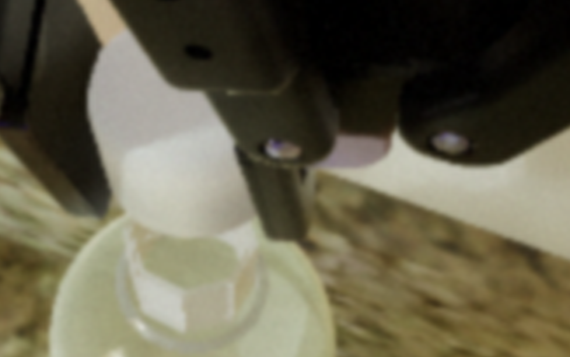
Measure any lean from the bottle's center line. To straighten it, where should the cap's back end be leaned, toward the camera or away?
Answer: It should be leaned toward the camera.

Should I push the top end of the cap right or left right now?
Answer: Right

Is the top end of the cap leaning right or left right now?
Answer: Left

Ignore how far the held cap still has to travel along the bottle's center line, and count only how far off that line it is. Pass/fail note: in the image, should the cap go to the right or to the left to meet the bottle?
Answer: To the left

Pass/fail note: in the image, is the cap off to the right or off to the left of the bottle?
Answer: Off to the right

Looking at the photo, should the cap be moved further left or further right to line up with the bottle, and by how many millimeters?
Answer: Further left, 1 mm

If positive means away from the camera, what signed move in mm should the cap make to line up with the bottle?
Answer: -6 mm
